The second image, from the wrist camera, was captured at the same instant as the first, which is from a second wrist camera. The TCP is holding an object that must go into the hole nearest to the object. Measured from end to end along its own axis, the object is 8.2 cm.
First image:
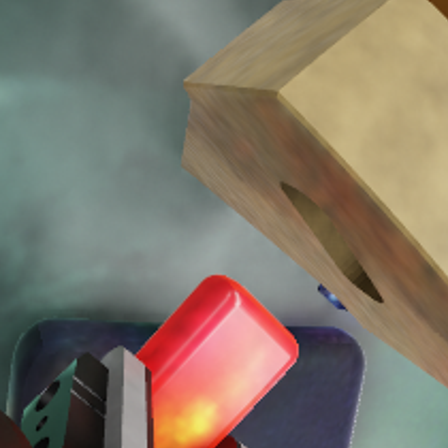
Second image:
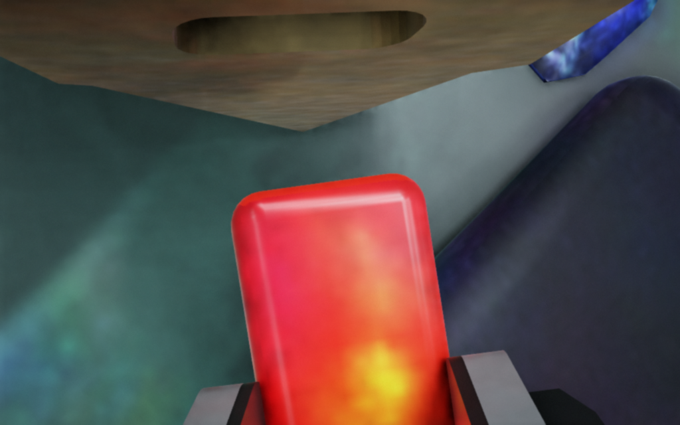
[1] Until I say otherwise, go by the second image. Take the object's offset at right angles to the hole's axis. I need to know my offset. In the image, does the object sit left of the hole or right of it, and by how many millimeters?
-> Right of it, 2.0 mm
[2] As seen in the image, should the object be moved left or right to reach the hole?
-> Left
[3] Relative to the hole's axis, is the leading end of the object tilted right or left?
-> left
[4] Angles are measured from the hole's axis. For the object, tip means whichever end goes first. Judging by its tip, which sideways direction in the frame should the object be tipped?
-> Right
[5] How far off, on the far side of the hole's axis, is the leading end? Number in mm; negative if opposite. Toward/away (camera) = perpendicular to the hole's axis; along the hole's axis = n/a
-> 3.3
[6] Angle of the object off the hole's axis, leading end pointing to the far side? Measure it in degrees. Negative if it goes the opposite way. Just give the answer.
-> 1
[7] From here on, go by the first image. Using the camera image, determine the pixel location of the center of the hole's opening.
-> (333, 244)
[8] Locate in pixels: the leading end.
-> (264, 307)
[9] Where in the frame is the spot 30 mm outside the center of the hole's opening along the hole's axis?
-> (216, 350)
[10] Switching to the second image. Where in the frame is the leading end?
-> (321, 182)
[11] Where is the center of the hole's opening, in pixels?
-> (297, 35)
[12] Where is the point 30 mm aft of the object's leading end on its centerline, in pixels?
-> (358, 415)
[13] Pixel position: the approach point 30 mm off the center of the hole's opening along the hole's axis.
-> (310, 284)
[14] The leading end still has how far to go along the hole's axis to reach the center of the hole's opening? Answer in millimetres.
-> 17.6 mm
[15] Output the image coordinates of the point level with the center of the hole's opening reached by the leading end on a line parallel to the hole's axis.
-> (313, 41)
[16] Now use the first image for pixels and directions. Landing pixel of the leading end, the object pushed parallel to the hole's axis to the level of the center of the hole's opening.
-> (330, 247)
